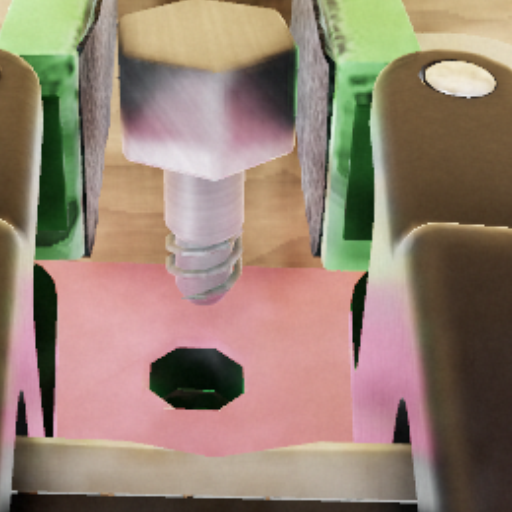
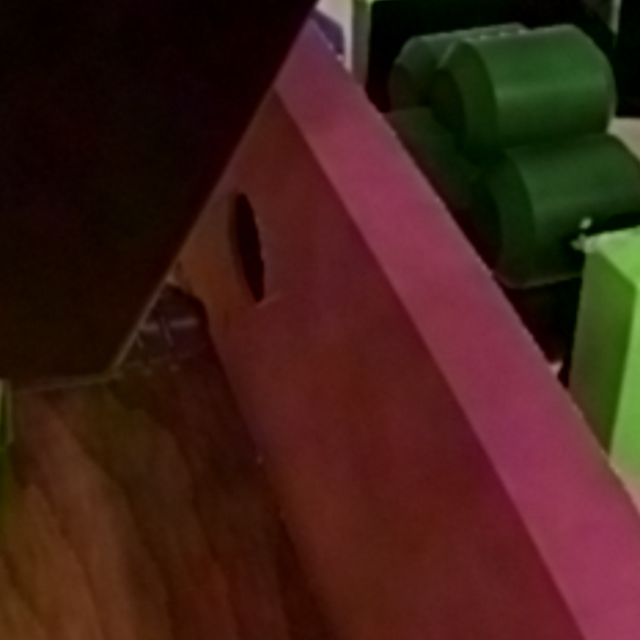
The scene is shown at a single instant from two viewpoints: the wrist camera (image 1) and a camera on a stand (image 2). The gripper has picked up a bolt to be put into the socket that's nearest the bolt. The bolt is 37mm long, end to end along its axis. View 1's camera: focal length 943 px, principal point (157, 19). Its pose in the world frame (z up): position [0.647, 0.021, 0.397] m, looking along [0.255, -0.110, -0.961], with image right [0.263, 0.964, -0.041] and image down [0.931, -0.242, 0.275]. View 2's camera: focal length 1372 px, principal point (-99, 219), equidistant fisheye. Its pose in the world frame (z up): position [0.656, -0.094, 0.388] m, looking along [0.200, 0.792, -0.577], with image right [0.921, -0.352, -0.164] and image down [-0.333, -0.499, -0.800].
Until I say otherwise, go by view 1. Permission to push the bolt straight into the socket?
No. Tilt the bolt's rear end 3° away from the camera, pivoting on its leading end. Shift the bolt 0.001 m left and 0.010 m toward the camera. Then push it straight in.
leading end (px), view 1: (203, 294)
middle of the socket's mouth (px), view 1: (196, 372)
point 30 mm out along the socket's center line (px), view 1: (202, 145)
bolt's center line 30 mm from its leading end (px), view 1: (204, 83)
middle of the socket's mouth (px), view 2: (245, 247)
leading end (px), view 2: (203, 321)
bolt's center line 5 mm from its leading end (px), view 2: (159, 327)
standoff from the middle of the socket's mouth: 0.004 m
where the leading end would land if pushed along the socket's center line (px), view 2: (241, 314)
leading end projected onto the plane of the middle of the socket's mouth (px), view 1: (203, 322)
